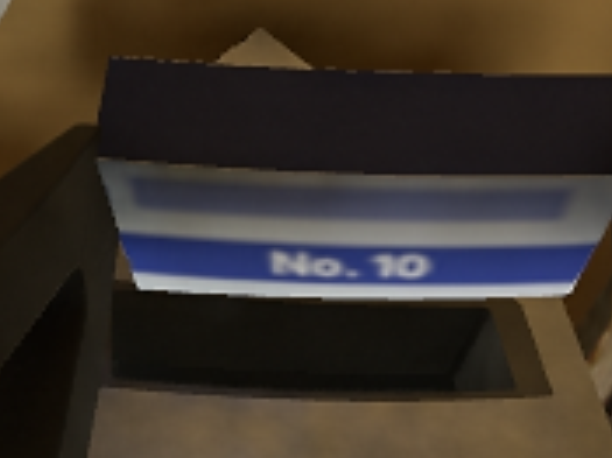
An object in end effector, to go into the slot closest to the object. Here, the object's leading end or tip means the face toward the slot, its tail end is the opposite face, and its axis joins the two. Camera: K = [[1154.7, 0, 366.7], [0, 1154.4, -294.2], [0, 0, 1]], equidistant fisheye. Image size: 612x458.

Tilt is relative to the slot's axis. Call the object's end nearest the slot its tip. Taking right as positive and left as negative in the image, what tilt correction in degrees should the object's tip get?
-8°
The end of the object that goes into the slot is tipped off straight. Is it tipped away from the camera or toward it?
away
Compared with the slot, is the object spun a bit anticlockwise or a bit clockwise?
clockwise
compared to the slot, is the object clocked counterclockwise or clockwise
clockwise
